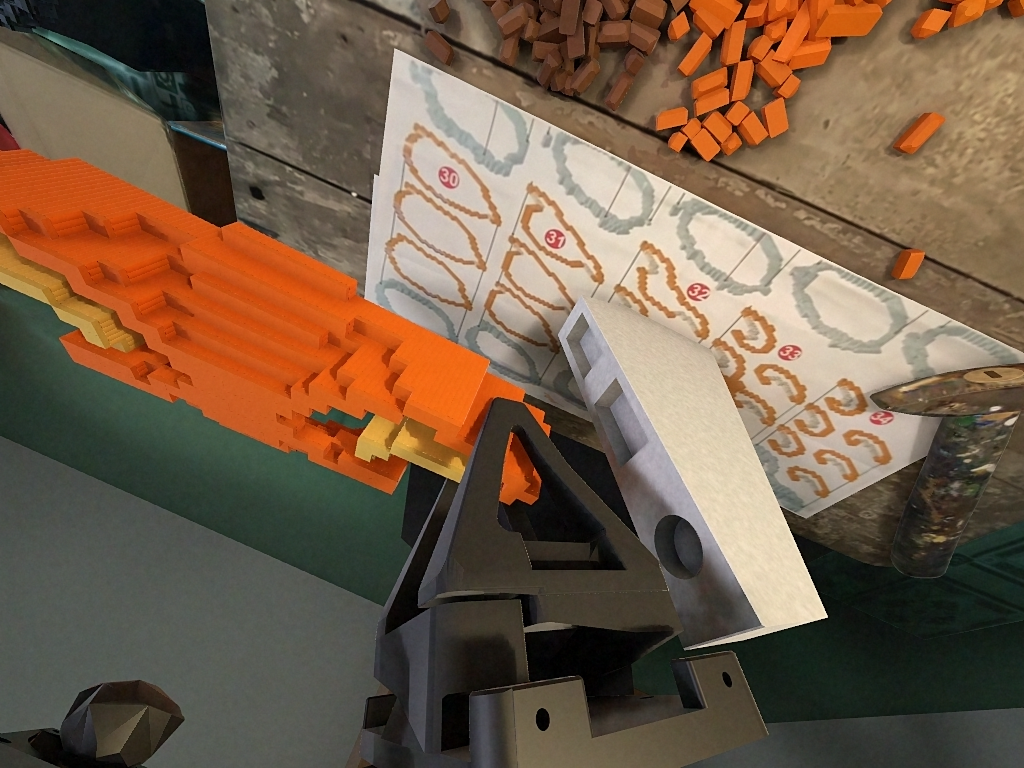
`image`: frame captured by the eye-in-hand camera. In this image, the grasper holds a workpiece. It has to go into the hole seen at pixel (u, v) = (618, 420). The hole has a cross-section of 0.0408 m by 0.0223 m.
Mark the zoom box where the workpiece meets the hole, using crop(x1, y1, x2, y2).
crop(160, 158, 770, 768)
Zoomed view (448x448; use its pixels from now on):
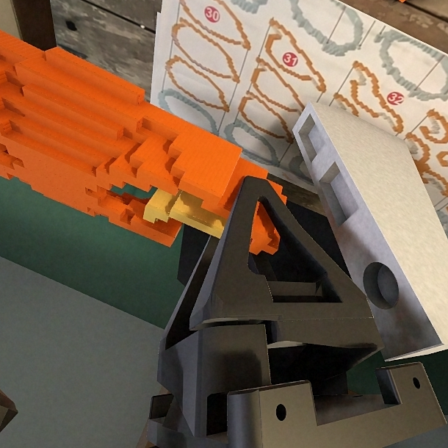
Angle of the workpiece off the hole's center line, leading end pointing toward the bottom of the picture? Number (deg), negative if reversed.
+18
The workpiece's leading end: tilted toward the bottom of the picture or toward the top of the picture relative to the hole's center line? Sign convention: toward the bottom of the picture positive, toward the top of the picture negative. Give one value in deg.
+18
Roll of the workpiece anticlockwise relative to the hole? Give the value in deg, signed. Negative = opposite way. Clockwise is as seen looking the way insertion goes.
-4
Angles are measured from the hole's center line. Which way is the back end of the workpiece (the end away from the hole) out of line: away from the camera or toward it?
Away from the camera
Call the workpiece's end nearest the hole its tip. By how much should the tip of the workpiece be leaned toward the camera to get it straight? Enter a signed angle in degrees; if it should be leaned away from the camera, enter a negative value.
-12°
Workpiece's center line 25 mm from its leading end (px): [244, 206]
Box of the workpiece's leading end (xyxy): [272, 196, 287, 255]
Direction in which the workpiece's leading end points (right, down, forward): [0.89, 0.43, 0.12]
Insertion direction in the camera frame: [0.92, 0.16, 0.37]
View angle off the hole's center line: 51°
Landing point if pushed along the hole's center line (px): [333, 228]
